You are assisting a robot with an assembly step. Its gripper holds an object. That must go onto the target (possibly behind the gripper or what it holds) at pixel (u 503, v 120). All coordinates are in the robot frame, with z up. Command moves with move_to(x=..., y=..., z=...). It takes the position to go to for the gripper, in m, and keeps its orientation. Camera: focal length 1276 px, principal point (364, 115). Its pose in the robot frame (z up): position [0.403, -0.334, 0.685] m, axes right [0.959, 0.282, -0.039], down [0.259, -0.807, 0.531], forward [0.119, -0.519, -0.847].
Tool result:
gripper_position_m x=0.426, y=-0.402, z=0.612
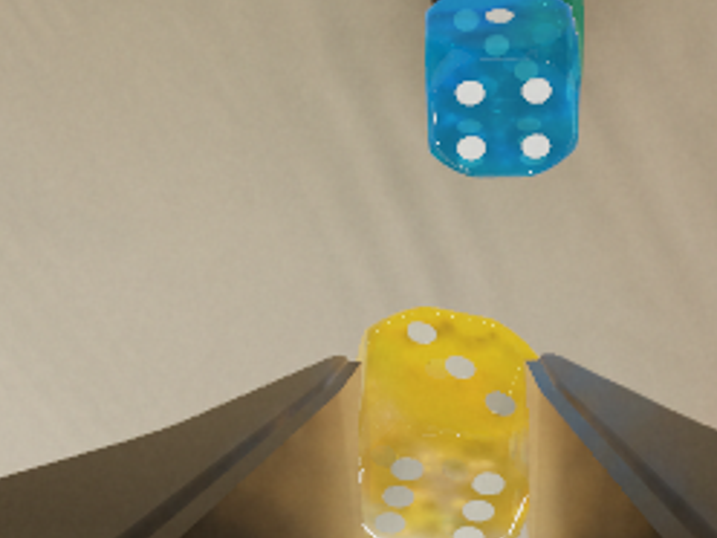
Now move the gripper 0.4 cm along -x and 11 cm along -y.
move_to(x=0.422, y=-0.512, z=0.612)
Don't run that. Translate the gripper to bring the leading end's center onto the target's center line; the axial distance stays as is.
move_to(x=0.428, y=-0.390, z=0.612)
